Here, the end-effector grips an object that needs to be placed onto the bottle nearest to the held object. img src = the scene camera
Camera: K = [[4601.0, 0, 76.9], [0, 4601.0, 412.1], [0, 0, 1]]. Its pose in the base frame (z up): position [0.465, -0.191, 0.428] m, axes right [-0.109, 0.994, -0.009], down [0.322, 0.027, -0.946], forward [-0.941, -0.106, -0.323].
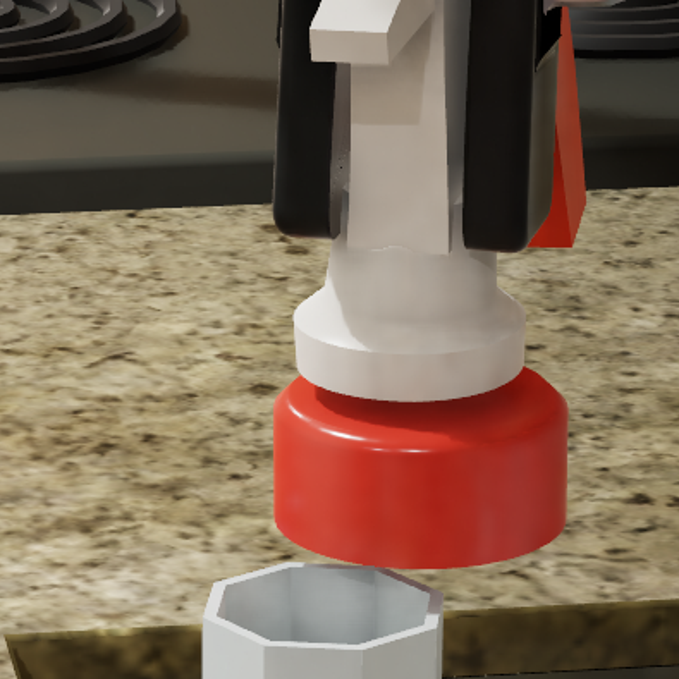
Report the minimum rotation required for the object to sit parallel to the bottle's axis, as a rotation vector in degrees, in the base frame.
[0, -1, 0]
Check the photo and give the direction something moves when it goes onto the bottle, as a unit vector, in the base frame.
[0.00, 0.00, -1.00]
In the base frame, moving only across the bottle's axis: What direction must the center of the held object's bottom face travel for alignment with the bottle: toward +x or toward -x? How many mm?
+x, 15.7 mm
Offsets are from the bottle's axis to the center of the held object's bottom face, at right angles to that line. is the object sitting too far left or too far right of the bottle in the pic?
too far right
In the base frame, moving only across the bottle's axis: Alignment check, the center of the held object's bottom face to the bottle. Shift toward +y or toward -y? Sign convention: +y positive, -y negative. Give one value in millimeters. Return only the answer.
-9.9
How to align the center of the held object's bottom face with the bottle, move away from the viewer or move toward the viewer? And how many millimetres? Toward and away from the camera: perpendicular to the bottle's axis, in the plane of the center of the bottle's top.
Toward, 15.2 mm
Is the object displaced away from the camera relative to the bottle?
Yes
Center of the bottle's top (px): (324, 604)
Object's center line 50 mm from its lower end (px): (422, 88)
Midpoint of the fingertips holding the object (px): (416, 219)
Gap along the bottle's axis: 5.1 mm
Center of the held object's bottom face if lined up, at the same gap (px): (324, 562)
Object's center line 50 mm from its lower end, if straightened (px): (426, 87)
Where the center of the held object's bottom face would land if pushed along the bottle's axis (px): (419, 557)
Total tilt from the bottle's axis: 1°
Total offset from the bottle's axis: 18.5 mm
